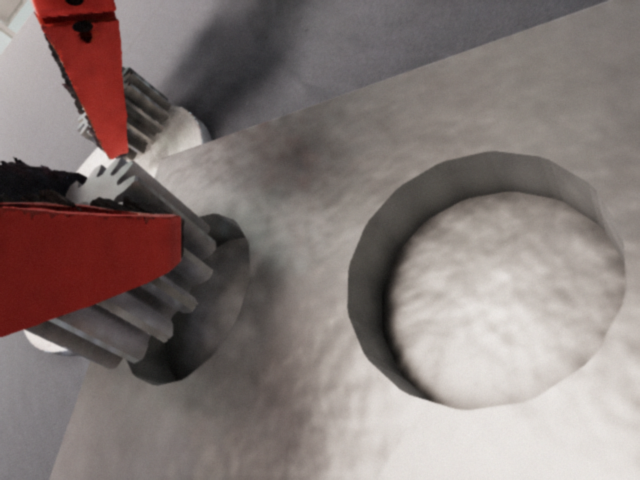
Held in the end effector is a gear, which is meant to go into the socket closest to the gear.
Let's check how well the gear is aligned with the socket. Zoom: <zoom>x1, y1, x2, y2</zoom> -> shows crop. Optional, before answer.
<zoom>40, 140, 350, 450</zoom>
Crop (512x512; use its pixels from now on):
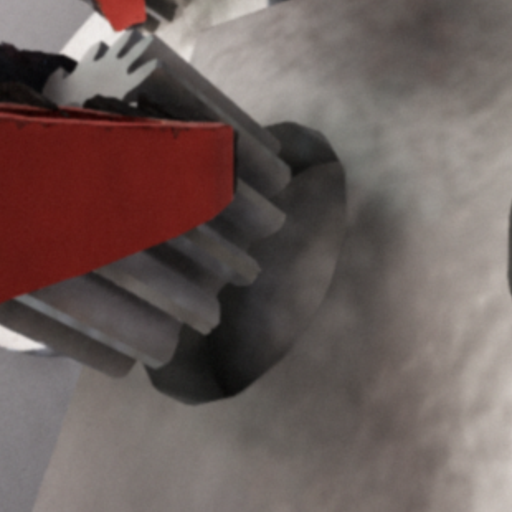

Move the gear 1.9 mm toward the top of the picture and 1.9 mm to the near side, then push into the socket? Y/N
No. Tilt the gear's rear end 9° toward the bottom of the picture and 3° to the near side, pivoting on its leading end. Then make that move, and guide it straight in.
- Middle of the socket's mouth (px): (234, 252)
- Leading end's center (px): (184, 245)
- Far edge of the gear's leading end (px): (126, 220)
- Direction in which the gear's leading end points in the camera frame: [0.52, 0.56, 0.65]
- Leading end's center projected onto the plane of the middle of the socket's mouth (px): (222, 261)
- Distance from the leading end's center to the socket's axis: 2.7 mm
